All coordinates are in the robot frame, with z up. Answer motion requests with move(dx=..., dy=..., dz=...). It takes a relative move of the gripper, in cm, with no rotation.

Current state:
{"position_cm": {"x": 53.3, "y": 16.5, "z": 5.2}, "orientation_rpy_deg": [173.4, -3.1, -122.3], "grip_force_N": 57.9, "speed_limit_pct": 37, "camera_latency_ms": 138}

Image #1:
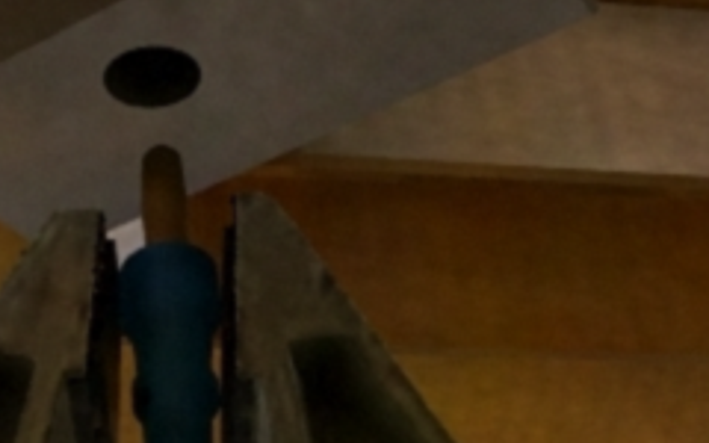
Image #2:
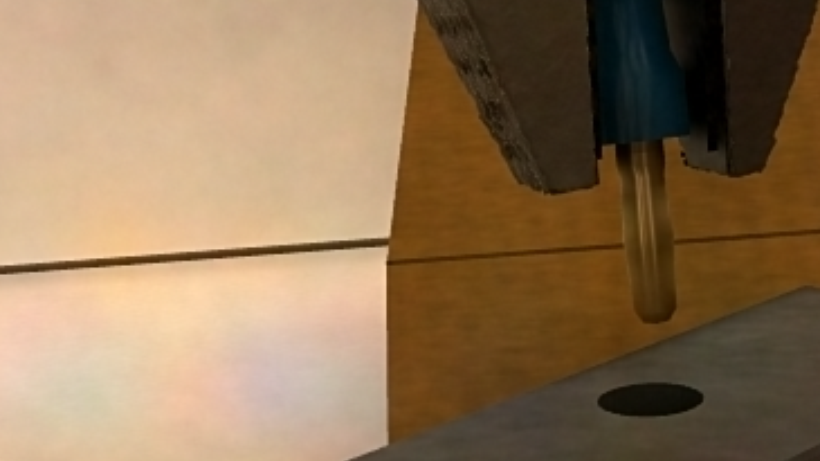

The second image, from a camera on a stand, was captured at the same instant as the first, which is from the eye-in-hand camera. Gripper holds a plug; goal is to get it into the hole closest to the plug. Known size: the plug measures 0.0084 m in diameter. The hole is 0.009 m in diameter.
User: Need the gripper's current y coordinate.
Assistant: 16.5

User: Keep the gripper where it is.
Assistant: move(dx=0.0, dy=0.0, dz=0.0)

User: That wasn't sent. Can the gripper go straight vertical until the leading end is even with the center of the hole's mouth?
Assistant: move(dx=0.0, dy=0.0, dz=-0.7)
